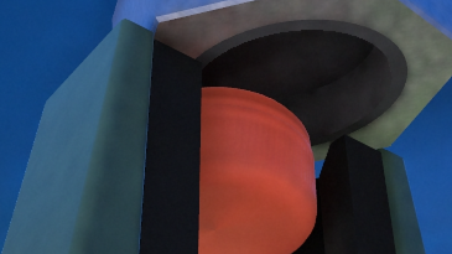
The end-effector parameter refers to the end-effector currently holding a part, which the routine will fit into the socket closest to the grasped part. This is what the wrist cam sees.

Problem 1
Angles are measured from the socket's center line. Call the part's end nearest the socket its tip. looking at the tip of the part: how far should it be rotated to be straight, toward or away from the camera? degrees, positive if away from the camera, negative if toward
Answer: -8.1°
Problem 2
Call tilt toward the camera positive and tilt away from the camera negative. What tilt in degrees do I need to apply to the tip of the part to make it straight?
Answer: +8.1°
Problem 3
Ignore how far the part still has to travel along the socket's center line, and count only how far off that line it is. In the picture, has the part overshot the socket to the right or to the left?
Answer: It has overshot to the left.
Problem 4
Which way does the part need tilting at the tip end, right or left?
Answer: Left
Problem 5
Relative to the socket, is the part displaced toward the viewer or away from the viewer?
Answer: Away from the viewer
